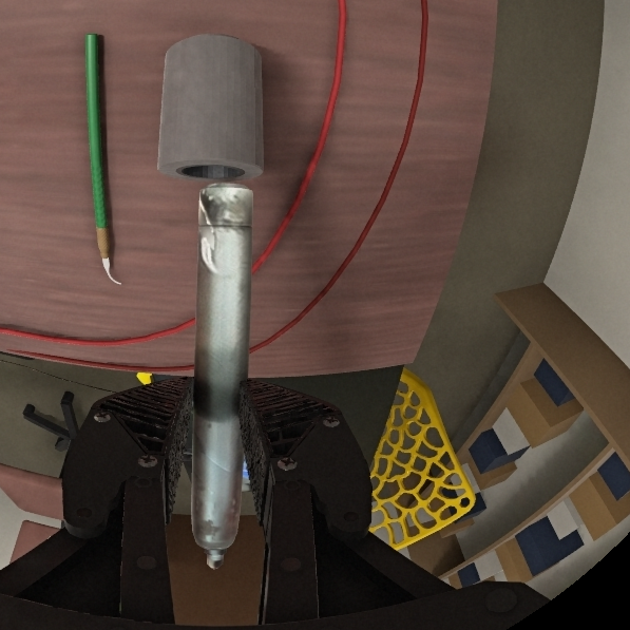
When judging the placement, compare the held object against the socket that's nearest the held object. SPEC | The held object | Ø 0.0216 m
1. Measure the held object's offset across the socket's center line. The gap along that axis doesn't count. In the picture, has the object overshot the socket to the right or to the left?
It has overshot to the right.
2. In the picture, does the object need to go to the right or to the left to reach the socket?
It needs to go to the left.
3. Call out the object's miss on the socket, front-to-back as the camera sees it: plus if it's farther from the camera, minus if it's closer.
+6.1 mm
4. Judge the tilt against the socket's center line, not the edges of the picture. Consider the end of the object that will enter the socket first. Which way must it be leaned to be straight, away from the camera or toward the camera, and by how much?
Away from the camera, 2°
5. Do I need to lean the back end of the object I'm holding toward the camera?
Yes.
